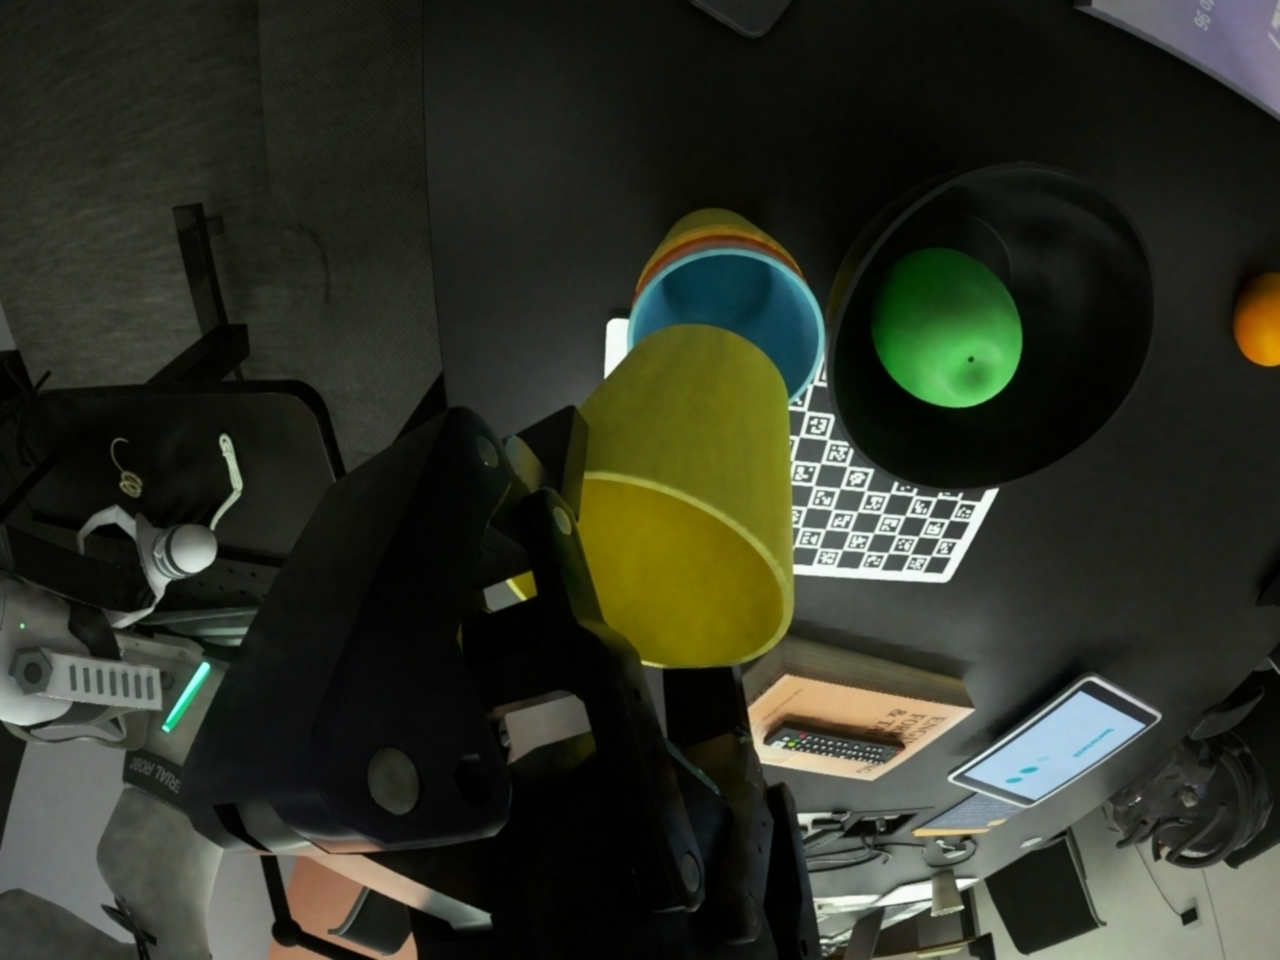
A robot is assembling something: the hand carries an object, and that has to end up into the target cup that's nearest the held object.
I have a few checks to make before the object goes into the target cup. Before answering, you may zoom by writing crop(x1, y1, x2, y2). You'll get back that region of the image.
crop(450, 160, 1070, 780)
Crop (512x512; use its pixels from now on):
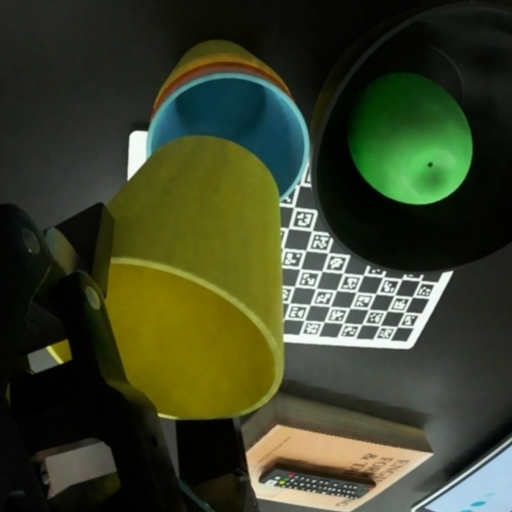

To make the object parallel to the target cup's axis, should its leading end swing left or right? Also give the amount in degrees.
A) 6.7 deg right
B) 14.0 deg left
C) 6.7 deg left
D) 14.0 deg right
B

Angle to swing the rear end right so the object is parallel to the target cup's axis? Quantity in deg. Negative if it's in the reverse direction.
14.0

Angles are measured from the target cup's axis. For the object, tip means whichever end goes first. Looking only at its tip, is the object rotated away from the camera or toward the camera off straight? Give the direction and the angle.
Toward the camera, 4.6°

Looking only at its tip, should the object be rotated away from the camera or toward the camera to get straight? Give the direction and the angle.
Away from the camera, 4.6°
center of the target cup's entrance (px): [228, 152]
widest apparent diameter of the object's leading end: 140 px
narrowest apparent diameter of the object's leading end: 111 px
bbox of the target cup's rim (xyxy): [150, 78, 303, 216]
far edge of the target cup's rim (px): [234, 216]
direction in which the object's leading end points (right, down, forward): [0.29, -0.68, 0.68]
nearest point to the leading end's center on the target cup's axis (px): [234, 192]
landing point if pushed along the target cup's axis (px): [206, 155]
